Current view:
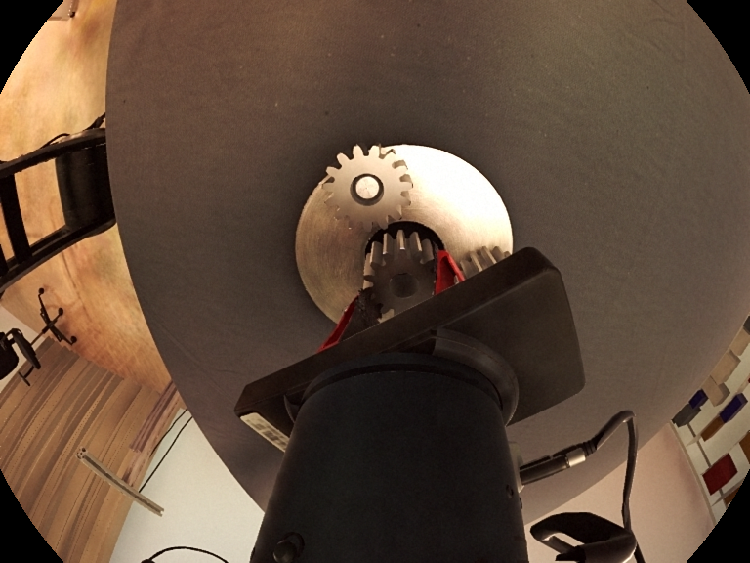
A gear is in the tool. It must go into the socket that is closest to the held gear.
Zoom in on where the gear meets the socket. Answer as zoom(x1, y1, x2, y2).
zoom(320, 170, 480, 330)
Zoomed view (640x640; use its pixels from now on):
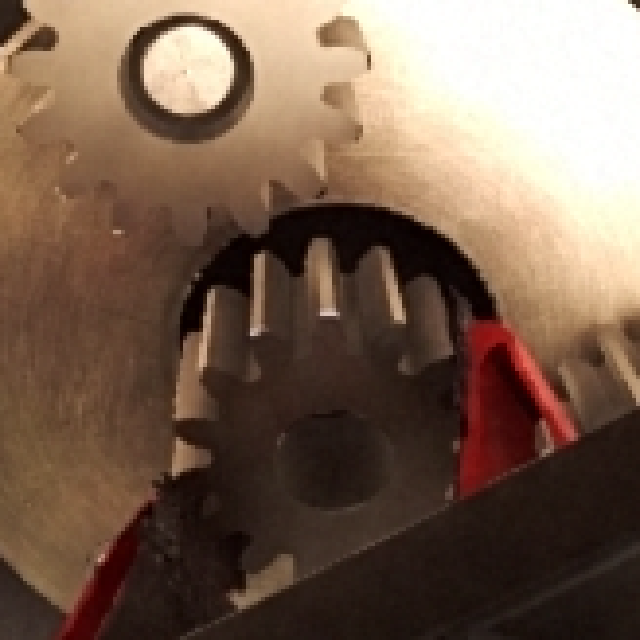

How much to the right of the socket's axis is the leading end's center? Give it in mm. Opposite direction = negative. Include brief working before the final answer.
Leading end at [326, 371], socket at [339, 361]
Gap along the axis ≈ 6.6 mm
Pushed straight in, it lands at [324, 352]
Its miss has a component of 13.6 px left
Scale that way ≈ 6.56 px/mm
Offset = 13.6 / 6.56 = 2.1 mm
So: -2.1

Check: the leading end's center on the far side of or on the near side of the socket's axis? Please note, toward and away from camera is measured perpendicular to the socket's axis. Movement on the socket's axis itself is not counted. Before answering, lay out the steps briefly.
Leading end at [326, 371], socket at [339, 361]
Gap along the axis ≈ 6.6 mm
Pushed straight in, it lands at [324, 352]
Its miss has a component of 10.8 px to the near side
Scale that way ≈ 5.89 px/mm
Offset = 10.8 / 5.89 = 1.8 mm
So: Near side

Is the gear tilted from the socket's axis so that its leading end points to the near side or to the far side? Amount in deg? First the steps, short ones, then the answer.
Leading end at [326, 371]
20 mm back along its center line: [331, 442]
If it were straight, that would be at [329, 440]
The difference has a component of 1.6 px to the far side
At about 6.54 px/mm, that's 1.6 / 6.54 = 0.2 mm
Its rear end leans asin(0.2 / 20) = 1° that way, so its leading end points to the near side
So: Near side, 1°
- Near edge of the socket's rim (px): [328, 204]
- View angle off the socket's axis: 27°
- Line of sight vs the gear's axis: 28°
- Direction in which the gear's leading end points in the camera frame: [0.04, -0.52, 0.85]
